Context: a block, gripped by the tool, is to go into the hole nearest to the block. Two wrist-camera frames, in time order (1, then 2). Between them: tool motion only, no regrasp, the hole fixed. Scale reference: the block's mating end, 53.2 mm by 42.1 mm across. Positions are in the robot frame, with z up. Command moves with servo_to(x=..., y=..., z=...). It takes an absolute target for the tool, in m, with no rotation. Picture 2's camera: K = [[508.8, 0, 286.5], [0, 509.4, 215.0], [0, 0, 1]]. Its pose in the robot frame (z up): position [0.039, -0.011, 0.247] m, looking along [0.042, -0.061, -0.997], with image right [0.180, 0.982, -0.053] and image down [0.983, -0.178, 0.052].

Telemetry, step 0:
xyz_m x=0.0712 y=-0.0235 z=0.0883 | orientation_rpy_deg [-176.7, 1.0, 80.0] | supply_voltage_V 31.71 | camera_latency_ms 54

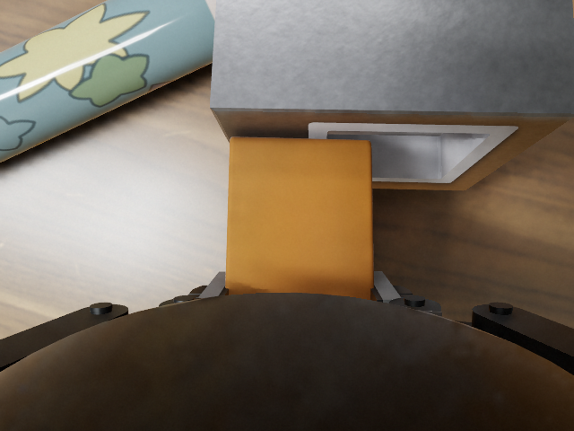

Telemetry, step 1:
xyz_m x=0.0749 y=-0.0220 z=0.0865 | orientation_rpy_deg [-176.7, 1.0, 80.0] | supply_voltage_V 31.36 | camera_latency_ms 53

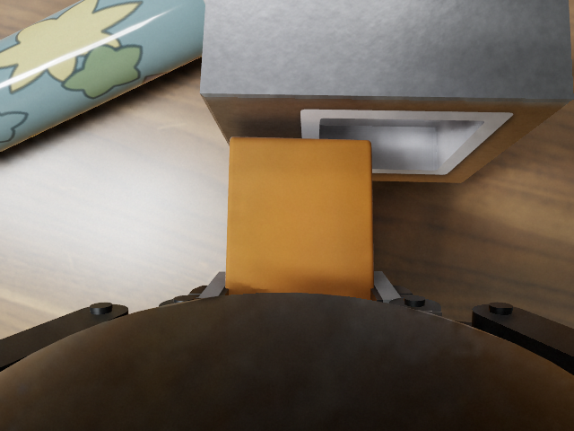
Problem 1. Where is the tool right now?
x=0.0749 y=-0.0220 z=0.0865
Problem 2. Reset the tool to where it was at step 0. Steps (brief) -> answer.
Now at x=0.0749 y=-0.0220 z=0.0865
Move by x=-0.0037 y=-0.0015 z=0.0018
x: 0.0749 - 0.0037 = 0.0712
y: -0.0220 - 0.0015 = -0.0235
z: 0.0865 + 0.0018 = 0.0883
Answer: servo_to(x=0.0712, y=-0.0235, z=0.0883)
